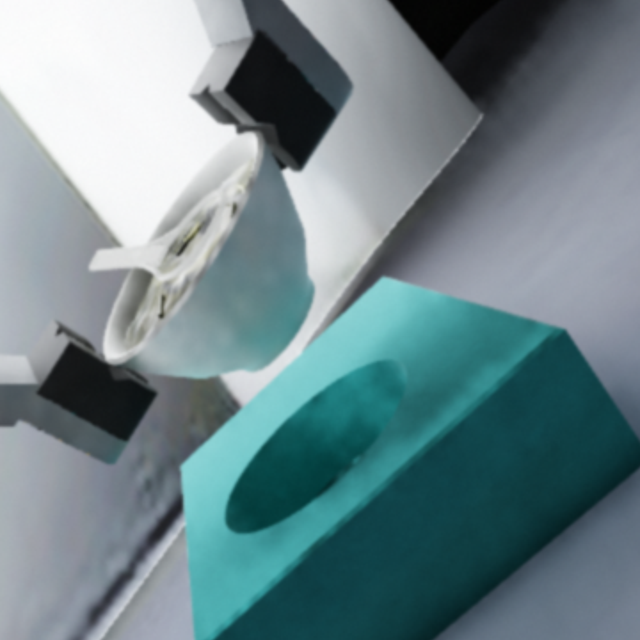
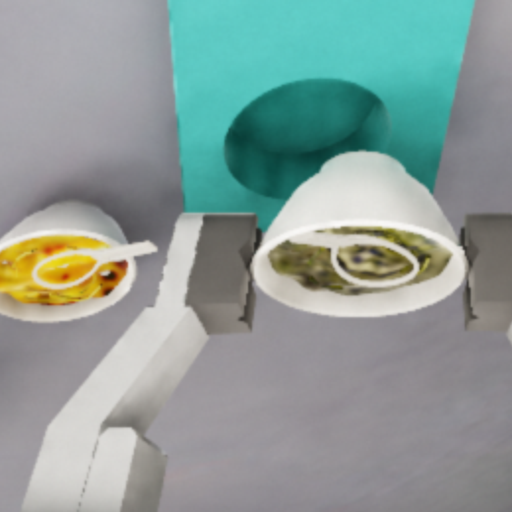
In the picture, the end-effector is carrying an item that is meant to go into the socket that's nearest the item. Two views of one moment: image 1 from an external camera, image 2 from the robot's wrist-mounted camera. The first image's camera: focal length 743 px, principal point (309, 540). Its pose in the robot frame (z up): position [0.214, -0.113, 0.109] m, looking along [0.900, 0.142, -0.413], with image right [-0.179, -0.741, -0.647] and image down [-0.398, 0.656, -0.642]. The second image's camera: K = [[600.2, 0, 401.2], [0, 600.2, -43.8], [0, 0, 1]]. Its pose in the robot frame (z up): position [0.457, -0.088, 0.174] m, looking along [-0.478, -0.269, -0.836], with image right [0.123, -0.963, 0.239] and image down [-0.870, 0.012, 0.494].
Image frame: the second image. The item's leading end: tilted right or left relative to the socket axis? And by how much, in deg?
right, 13°
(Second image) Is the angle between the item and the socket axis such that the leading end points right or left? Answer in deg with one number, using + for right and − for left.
13
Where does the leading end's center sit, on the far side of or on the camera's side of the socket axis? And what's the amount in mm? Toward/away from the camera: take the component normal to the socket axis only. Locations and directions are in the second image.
camera's side, 5.3 mm
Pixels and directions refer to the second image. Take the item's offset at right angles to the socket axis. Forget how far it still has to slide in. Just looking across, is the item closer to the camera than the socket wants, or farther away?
closer
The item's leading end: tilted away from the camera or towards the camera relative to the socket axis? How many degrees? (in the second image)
towards, 8°
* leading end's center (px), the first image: (277, 324)
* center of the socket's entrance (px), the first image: (310, 443)
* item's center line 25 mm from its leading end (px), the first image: (157, 234)
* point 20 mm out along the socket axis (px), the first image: (234, 361)
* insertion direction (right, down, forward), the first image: [0.65, 0.64, 0.41]
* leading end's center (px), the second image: (363, 175)
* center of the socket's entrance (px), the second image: (310, 142)
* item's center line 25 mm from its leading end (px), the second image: (359, 293)
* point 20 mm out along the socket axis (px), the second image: (320, 209)
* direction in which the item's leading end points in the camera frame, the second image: [-0.02, -0.64, 0.77]
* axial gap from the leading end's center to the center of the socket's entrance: 18.0 mm
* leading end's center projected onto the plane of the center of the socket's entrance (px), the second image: (349, 118)
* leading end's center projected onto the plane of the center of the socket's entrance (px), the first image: (341, 398)
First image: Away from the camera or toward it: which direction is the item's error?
Away from the camera.
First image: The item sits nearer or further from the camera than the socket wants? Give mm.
Further, 7.1 mm.
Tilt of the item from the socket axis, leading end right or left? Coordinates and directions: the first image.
right
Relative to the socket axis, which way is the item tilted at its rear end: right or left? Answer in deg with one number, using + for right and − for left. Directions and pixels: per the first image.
-11
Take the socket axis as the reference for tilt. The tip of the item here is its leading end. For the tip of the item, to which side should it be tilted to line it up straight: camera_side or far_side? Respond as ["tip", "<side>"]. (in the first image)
["tip", "camera_side"]
